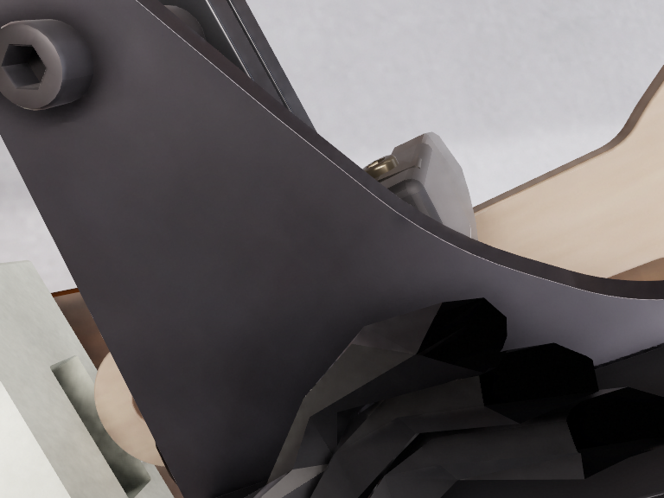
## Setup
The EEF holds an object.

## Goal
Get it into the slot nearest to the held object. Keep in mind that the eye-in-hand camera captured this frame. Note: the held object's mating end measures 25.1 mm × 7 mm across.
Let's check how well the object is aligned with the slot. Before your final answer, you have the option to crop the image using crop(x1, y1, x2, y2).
crop(10, 218, 290, 498)
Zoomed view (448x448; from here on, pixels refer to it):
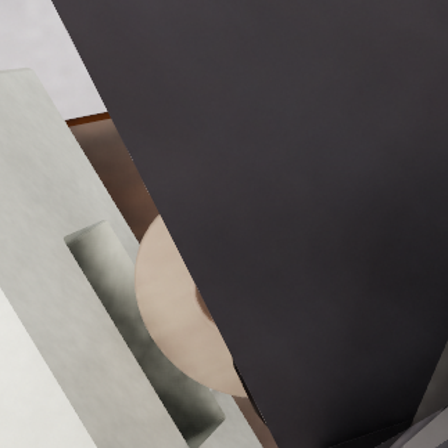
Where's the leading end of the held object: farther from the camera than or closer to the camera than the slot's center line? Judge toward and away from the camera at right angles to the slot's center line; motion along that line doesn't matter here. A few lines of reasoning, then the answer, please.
Leading end at (162, 319), slot at (147, 331)
Gap along the axis ≈ 1.4 mm
Pushed straight in, it lands at (153, 325)
Its miss has a component of 7.9 px farther from the camera
Scale that way ≈ 4.6 px/mm
Offset = 7.9 / 4.6 = 1.7 mm
Answer: farther
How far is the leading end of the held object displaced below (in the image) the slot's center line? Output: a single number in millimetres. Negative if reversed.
-0.3
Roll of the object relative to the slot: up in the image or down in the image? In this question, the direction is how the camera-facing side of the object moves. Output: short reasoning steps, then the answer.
Across its leading end, its midline runs from (139, 275) to (186, 362)
Matched to the slot, that would run from (141, 273) to (184, 364)
So it's rolled about 5° down in the image
Answer: down
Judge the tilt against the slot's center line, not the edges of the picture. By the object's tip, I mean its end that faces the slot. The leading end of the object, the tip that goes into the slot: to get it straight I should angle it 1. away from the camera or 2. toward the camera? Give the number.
2
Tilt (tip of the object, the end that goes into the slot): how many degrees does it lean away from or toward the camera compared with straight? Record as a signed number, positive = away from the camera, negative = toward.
9°
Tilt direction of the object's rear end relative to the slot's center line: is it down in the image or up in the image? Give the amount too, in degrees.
7 degrees down
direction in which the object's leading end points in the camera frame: [-0.88, 0.40, 0.27]
